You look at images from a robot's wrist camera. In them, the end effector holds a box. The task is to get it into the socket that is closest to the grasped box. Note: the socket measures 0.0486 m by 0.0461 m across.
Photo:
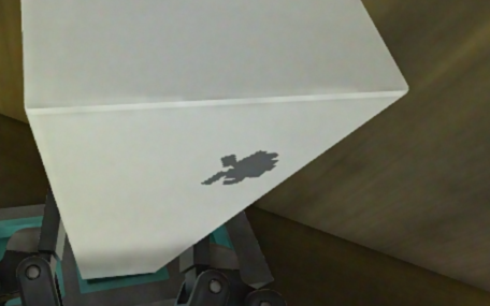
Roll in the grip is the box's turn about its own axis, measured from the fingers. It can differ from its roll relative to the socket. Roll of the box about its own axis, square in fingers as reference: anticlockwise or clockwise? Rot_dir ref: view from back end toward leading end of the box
Anticlockwise

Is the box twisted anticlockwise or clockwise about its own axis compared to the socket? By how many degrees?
4° clockwise

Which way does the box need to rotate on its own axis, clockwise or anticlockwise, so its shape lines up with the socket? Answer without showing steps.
Anticlockwise

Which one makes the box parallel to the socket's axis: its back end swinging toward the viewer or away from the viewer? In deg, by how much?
10° away

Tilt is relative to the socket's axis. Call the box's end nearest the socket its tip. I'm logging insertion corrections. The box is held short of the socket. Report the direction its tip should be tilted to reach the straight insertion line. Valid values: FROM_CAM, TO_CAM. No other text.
TO_CAM

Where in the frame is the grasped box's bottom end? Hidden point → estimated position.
[114, 240]

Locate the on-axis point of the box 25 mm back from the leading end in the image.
[117, 230]

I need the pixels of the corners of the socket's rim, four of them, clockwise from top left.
[76, 218], [143, 210], [160, 272], [85, 284]

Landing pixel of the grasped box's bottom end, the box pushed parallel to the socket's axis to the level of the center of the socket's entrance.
[113, 243]

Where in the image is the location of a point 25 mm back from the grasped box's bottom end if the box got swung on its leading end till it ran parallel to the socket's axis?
[119, 224]
